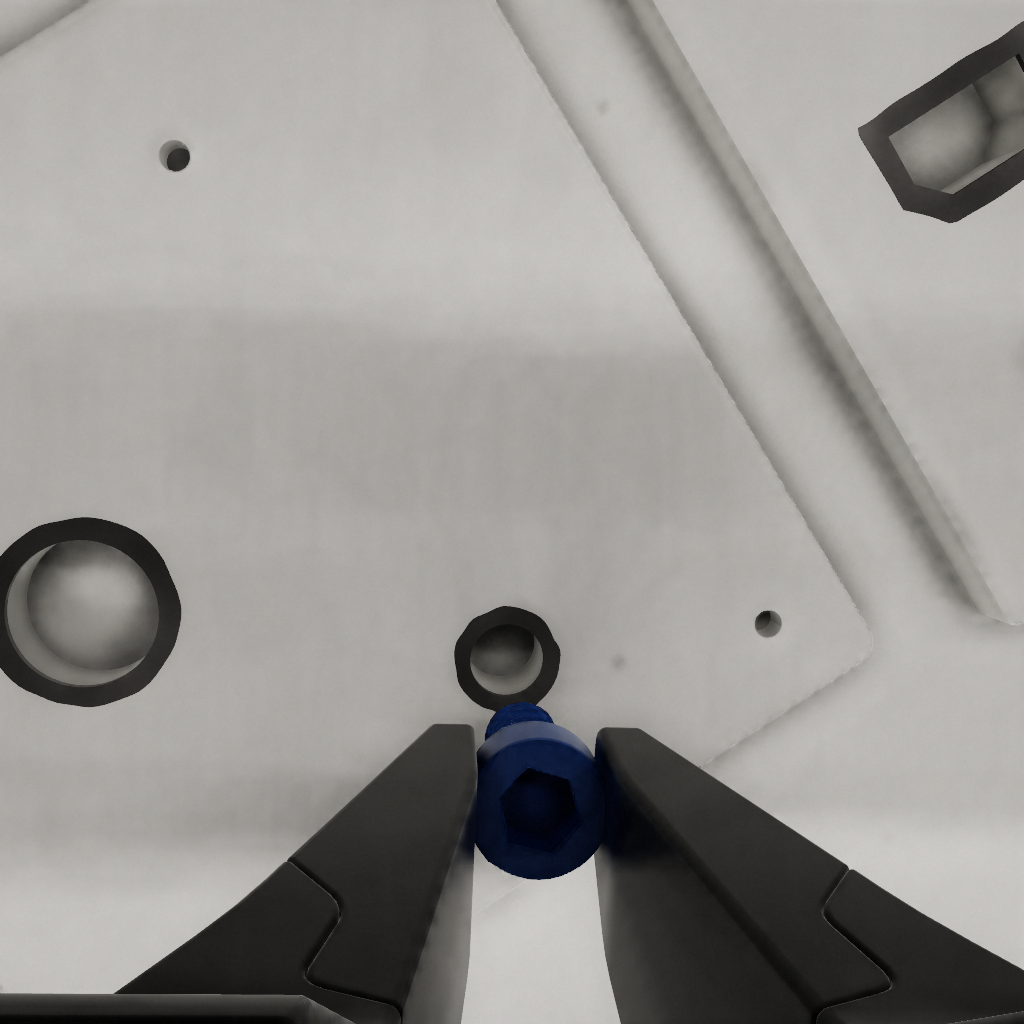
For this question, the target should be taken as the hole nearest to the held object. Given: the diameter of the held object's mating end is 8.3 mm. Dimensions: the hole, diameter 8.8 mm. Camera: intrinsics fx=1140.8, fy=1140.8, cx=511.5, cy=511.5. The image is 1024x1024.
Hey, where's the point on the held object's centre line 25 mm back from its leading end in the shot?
(538, 797)

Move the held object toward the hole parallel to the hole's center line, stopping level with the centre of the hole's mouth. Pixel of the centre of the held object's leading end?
(515, 720)

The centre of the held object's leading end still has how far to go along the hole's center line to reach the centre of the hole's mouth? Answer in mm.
Can't tell exactly when looking along the axis: about 3 to 18 mm. A side view would help.

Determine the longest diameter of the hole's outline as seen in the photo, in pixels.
74 px

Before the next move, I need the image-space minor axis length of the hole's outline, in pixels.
71 px

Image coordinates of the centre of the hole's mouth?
(507, 660)

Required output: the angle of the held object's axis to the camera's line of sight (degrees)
13°

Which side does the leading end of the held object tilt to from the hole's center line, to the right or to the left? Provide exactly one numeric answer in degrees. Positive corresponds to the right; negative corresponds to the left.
1

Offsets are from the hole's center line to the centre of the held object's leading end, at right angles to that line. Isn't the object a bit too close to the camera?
No

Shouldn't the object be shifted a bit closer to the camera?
Yes

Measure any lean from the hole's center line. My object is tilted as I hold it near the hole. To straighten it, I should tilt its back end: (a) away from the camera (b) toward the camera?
a

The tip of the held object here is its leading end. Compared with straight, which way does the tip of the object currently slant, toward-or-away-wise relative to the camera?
Away from the camera

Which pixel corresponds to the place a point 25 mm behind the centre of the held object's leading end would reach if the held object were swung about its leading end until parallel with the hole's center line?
(548, 818)

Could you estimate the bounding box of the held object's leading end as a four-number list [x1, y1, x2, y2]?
[484, 700, 556, 772]

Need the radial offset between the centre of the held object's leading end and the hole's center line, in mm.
7.4 mm
